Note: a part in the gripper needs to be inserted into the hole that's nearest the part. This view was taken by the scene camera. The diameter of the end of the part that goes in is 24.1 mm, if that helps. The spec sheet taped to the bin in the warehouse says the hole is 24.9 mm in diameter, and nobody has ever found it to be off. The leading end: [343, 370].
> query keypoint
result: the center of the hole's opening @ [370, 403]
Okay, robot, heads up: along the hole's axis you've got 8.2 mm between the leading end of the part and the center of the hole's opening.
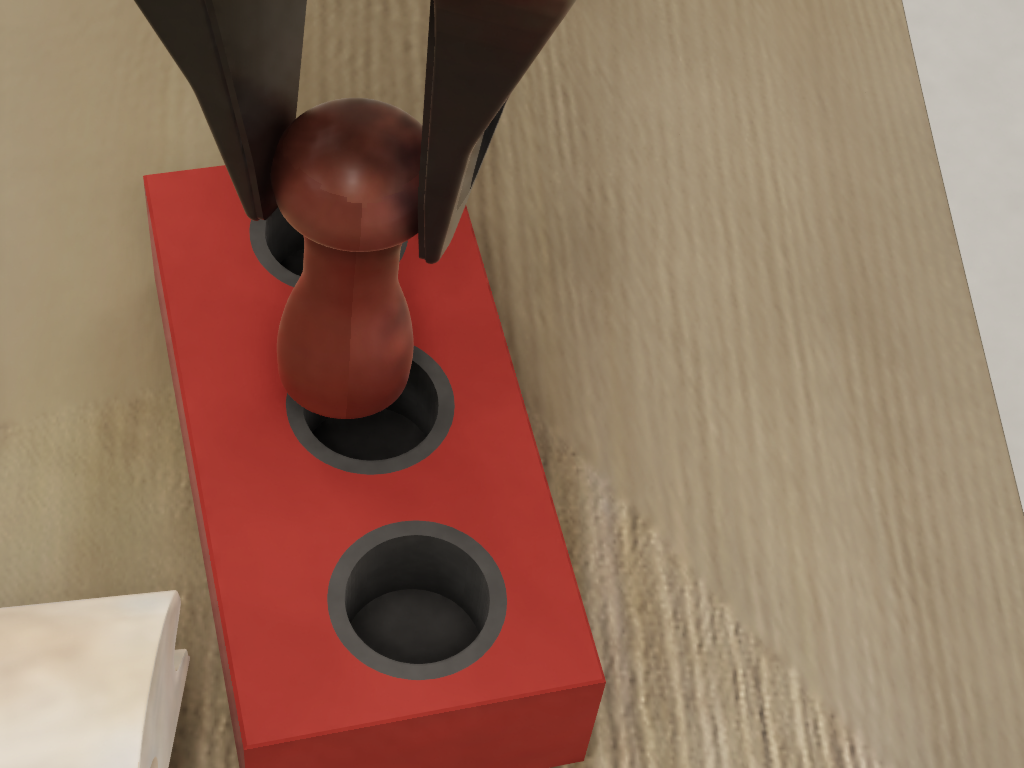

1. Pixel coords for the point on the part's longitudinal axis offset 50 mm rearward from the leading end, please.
[357, 167]
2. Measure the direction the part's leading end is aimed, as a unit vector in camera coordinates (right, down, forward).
[-0.11, 0.65, 0.75]
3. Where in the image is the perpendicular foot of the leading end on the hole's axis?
[371, 377]
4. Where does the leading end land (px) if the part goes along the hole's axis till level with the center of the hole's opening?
[343, 396]
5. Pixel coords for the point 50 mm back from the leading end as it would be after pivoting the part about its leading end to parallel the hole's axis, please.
[347, 190]
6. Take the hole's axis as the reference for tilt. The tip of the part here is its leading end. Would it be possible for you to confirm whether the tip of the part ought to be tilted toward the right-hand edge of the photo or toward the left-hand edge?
It ought to be tilted toward the right-hand edge.
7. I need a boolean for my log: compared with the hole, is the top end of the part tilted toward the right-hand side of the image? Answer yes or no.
yes
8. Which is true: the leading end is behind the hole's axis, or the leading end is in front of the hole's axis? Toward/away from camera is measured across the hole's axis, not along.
behind
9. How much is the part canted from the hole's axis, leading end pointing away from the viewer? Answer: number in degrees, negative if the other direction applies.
-6
